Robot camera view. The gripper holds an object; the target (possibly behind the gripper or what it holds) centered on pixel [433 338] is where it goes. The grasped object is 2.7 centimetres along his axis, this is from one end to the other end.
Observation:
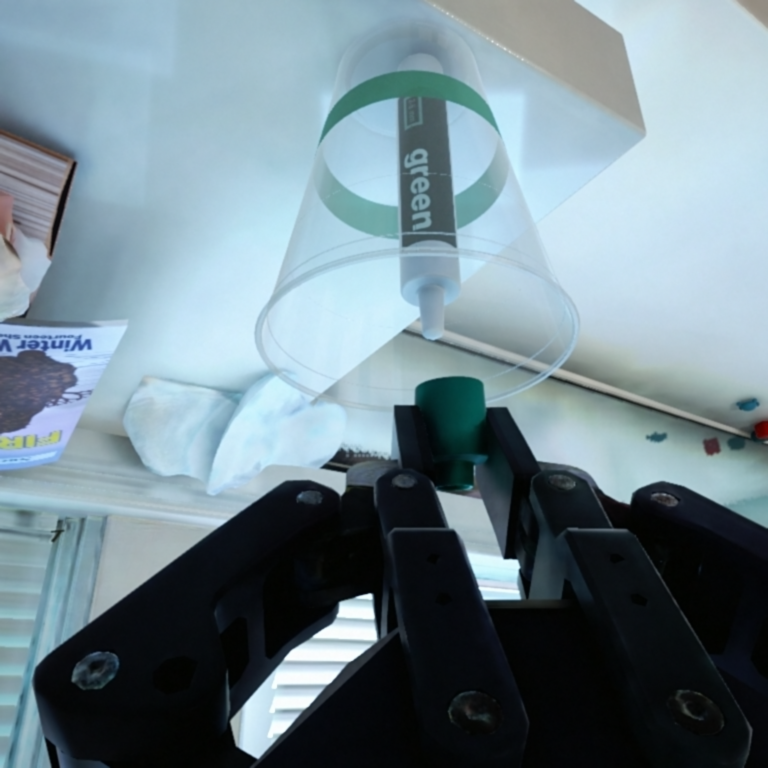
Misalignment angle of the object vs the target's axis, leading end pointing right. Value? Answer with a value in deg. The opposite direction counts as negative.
+1
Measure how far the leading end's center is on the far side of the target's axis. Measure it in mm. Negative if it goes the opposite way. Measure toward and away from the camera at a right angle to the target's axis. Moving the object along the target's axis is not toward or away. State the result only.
-4.3
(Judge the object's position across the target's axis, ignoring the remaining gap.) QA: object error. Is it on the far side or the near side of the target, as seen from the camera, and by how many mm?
Near side, 4.3 mm
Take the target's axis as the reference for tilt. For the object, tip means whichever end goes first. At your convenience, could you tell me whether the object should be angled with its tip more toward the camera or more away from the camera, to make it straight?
Away
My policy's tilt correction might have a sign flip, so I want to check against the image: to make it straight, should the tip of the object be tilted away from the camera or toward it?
The tip should be tilted away from the camera.
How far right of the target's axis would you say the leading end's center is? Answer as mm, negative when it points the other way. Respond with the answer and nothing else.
+3.6
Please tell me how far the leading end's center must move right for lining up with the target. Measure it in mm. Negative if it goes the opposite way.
-3.6
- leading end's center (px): (448, 385)
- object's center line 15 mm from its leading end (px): (450, 440)
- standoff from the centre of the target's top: 17.2 mm
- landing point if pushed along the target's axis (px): (445, 329)
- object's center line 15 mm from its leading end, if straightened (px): (451, 438)
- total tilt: 7 degrees
